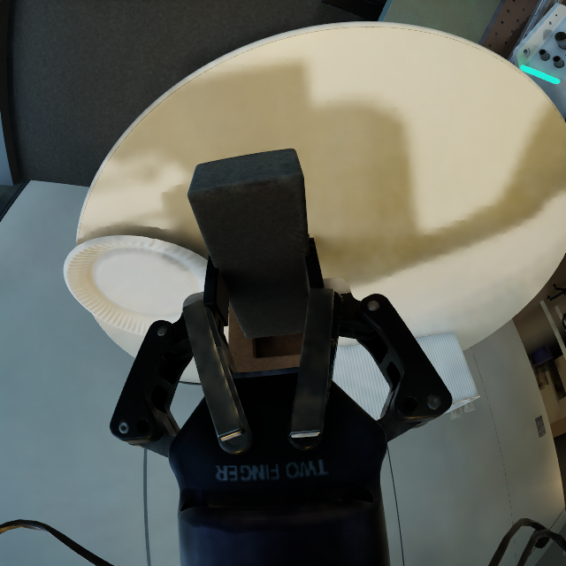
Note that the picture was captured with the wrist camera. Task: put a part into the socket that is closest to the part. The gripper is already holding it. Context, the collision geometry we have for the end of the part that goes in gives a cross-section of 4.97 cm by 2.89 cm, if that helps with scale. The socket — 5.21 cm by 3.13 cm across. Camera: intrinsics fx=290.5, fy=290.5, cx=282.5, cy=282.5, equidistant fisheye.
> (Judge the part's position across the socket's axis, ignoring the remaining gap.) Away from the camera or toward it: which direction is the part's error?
Away from the camera.
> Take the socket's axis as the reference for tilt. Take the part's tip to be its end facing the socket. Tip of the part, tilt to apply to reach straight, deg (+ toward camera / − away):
-3°
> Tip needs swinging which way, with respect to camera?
Away from the camera.
